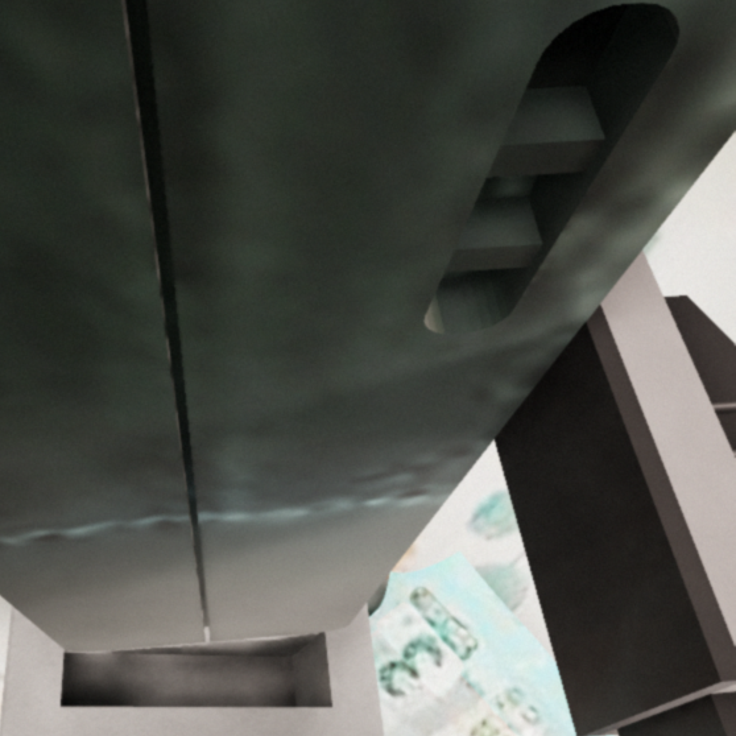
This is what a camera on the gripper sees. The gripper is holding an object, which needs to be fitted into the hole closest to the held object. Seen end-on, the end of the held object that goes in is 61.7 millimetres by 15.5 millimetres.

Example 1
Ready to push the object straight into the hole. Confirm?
Not yet. Swing the object's rear end 13° right and 6° toward the top of the picture, pivoting on its leading end. Roll it 3° clockwise, as seen from its rear end. Shift the object 2.7 mm right and 8.9 mm toward the bottom of the picture. Then push it straight in.
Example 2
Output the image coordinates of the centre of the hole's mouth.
(200, 665)
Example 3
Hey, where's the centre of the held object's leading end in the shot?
(205, 607)
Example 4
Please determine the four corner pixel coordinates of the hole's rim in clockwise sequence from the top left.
(65, 623), (324, 630), (332, 707), (60, 706)
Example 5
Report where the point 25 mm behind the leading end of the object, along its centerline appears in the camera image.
(202, 581)
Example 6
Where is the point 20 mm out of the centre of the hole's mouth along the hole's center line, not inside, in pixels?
(219, 644)
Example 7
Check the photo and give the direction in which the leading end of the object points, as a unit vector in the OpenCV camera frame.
[-0.01, 0.42, 0.91]
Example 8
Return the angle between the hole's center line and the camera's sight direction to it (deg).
17
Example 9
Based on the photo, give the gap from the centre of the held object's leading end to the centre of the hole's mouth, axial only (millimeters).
17.4
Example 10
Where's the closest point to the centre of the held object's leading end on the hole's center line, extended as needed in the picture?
(216, 647)
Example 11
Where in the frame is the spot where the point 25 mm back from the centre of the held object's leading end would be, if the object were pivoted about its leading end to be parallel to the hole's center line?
(231, 570)
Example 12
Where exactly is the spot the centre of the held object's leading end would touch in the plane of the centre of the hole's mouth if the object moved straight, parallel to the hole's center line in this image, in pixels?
(190, 628)
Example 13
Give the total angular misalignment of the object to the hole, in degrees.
14
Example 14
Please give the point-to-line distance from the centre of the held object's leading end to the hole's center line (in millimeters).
9.3
